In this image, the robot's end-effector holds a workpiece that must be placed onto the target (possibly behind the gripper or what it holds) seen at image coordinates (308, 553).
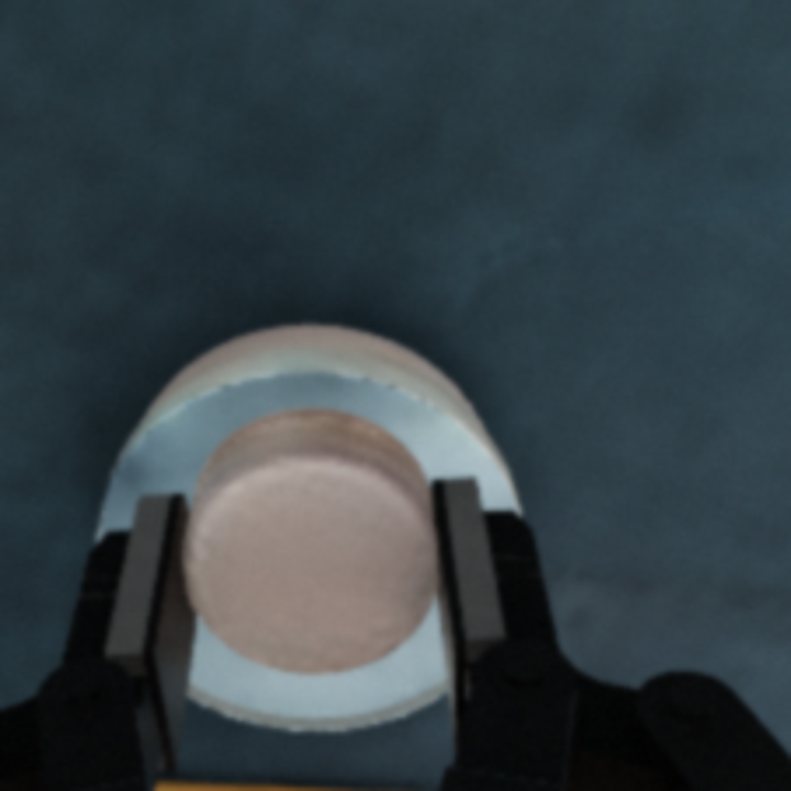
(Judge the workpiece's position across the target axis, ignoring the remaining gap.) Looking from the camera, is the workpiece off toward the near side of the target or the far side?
Near side

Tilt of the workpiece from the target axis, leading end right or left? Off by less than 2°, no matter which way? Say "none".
none

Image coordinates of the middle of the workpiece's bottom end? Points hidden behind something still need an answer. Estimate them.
(312, 514)

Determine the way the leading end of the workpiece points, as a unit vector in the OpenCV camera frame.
[0.08, -0.42, 0.91]

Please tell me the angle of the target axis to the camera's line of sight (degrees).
34°

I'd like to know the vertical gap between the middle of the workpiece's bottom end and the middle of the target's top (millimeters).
24 mm

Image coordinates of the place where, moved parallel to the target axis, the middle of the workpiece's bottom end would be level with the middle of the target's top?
(314, 442)
